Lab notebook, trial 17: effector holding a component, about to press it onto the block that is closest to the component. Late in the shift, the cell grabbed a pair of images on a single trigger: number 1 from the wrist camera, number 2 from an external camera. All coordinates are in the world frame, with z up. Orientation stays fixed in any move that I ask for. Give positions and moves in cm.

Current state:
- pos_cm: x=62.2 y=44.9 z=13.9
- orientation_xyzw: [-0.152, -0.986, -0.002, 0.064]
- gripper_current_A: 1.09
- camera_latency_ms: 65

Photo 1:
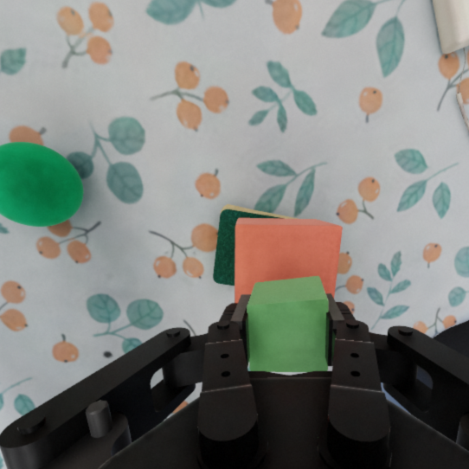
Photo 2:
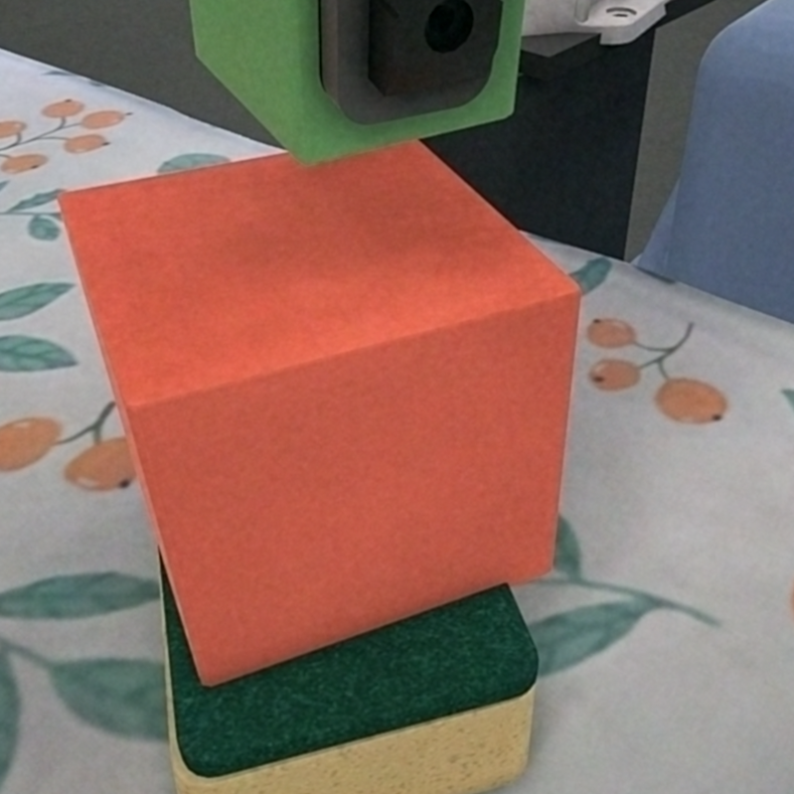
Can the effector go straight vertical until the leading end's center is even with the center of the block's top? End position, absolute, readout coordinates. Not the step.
x=62.2 y=44.9 z=11.4
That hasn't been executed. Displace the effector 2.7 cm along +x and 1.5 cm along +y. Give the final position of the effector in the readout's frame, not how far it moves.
x=64.9 y=46.4 z=13.9
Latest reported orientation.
[-0.152, -0.986, -0.002, 0.064]
